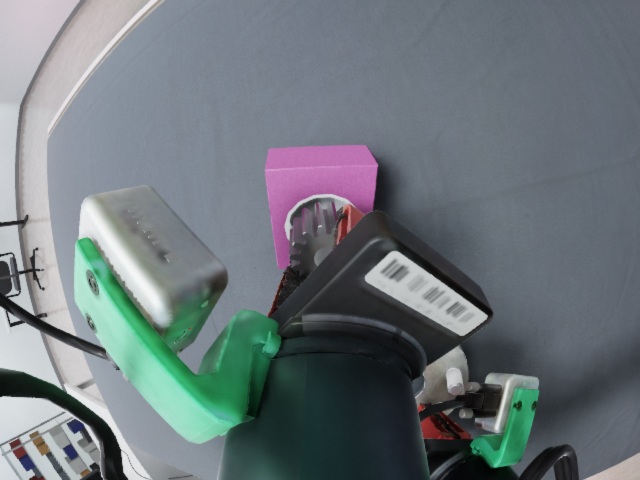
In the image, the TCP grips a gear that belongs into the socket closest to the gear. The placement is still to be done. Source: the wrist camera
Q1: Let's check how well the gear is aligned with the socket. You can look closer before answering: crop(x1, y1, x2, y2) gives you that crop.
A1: crop(240, 140, 380, 280)
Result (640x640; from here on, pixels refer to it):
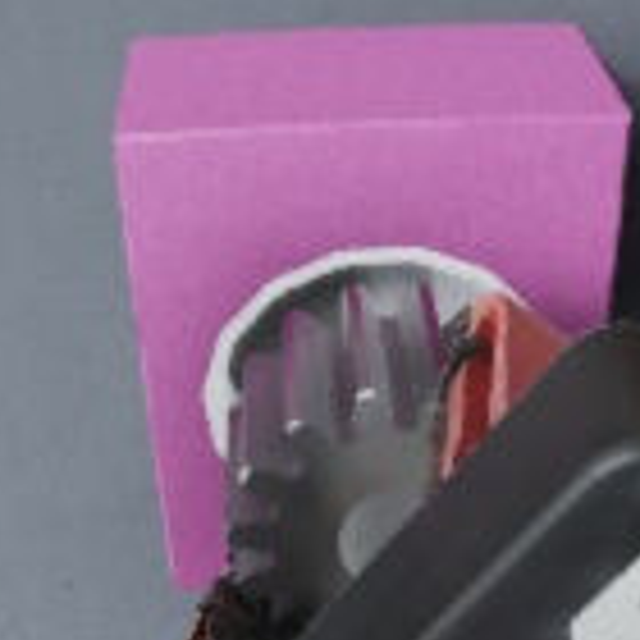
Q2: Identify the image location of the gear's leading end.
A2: [387, 419]
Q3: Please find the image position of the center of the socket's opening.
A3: [380, 397]
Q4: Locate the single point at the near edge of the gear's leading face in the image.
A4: [365, 279]
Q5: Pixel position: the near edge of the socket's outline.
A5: [358, 263]
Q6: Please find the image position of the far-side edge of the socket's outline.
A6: [398, 513]
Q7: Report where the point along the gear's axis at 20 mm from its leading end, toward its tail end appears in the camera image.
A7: [401, 512]
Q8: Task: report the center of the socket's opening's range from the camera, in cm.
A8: 18.6 cm
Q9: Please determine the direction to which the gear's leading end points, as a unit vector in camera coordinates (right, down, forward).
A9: [-0.07, -0.58, 0.81]
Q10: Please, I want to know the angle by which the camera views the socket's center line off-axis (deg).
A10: 38 degrees
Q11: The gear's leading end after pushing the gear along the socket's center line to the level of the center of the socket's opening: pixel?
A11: [379, 364]
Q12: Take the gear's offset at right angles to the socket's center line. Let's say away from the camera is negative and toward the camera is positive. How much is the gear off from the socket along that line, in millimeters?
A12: +6.0 mm
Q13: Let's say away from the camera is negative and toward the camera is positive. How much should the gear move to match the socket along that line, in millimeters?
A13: -6.0 mm
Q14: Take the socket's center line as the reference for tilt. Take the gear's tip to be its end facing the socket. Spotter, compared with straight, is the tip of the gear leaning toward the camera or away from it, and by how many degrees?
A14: Away from the camera, 4°
